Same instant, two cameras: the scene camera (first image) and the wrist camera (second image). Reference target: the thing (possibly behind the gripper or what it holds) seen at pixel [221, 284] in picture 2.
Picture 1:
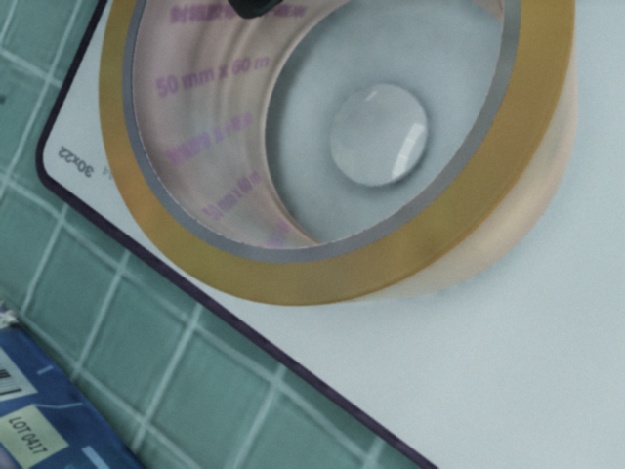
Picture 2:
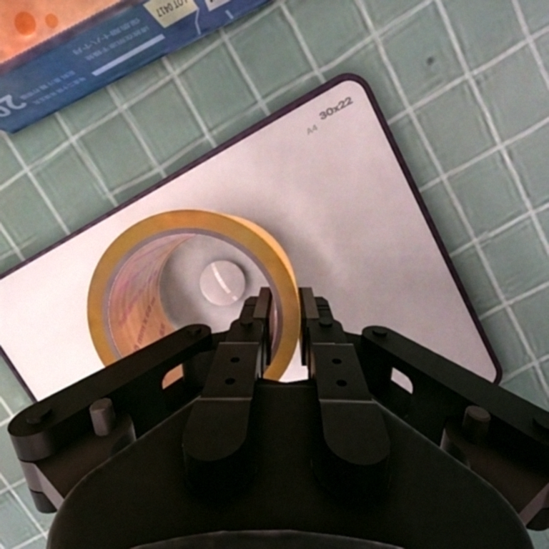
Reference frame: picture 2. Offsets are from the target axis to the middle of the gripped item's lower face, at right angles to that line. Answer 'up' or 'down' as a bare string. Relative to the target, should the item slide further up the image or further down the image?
up

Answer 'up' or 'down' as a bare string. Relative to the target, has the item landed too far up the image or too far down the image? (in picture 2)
down

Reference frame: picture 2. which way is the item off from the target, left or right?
left
